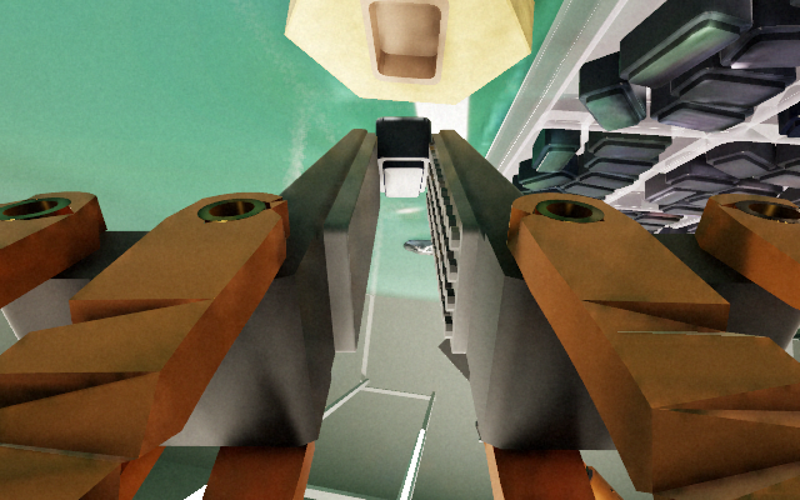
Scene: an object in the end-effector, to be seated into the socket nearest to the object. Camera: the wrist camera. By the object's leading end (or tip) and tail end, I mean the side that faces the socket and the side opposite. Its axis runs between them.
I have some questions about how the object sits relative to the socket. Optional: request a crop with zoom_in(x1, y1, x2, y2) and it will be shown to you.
zoom_in(270, 0, 570, 300)
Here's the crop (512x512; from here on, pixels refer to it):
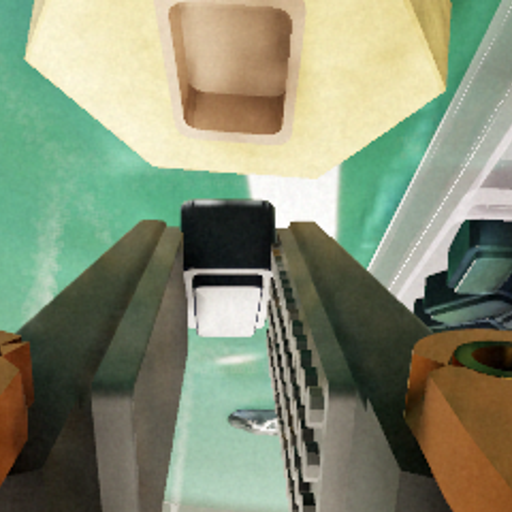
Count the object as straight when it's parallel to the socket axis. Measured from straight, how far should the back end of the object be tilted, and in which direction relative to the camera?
2.0°, away from the camera
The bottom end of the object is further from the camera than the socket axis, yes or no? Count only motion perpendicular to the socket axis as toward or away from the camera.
Yes
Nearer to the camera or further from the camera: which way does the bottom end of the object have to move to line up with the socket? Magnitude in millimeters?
Nearer, 5 mm
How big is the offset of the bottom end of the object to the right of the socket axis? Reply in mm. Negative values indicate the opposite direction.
+2
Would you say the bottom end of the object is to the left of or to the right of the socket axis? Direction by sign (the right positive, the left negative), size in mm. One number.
+2
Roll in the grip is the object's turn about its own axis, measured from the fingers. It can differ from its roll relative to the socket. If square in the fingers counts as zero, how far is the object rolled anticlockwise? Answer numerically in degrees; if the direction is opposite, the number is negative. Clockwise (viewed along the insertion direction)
-1.2
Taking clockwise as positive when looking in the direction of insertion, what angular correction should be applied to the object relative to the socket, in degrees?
-2.5°
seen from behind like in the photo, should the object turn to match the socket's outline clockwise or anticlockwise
anticlockwise
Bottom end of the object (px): [226, 239]
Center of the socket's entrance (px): [231, 77]
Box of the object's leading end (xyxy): [178, 197, 276, 272]
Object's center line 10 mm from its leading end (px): [226, 296]
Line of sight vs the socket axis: 53.8 degrees
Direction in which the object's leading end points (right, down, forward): [0.00, -0.98, 0.18]
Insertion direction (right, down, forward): [0.11, -0.98, 0.15]
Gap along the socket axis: 26 mm
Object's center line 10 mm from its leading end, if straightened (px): [220, 296]
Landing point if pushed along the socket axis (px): [242, 100]
